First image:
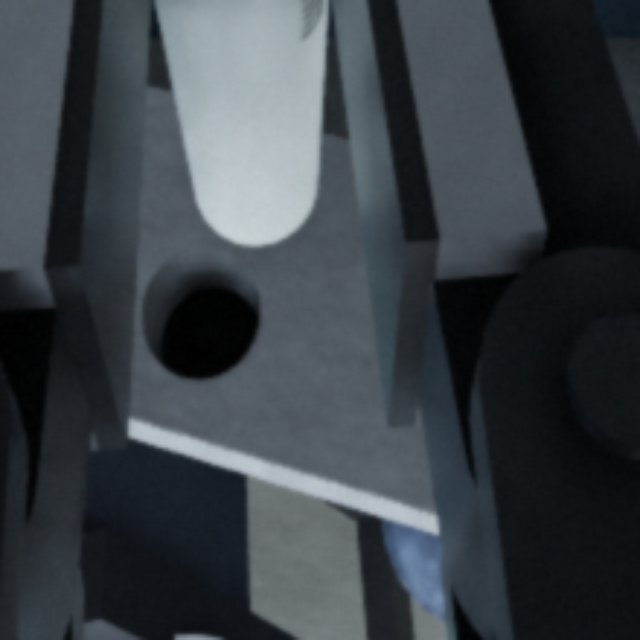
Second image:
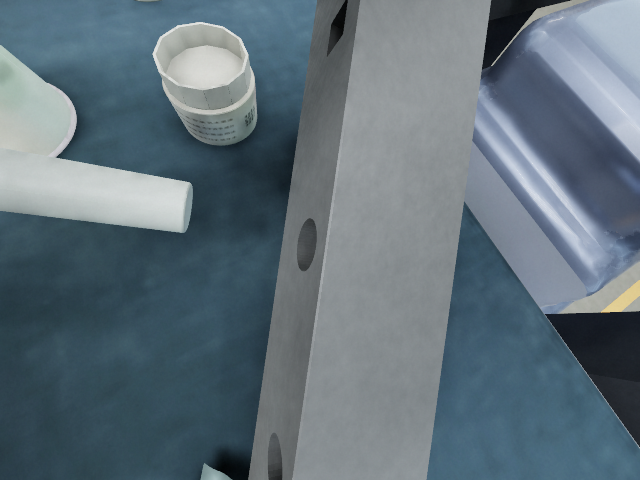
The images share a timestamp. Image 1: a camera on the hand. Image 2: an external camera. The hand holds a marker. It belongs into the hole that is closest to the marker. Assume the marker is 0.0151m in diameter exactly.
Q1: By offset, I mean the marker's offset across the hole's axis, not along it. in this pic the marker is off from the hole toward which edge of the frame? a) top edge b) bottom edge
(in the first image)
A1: a

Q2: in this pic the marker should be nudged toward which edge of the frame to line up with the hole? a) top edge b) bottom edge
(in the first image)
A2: b

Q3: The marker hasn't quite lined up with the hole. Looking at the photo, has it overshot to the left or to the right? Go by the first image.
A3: It has overshot to the right.

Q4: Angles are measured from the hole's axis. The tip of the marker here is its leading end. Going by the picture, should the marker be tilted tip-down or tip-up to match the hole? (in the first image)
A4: tip-up

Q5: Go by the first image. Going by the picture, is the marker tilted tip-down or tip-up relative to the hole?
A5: tip-down

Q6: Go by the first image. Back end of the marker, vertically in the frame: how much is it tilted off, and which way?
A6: 3°, up
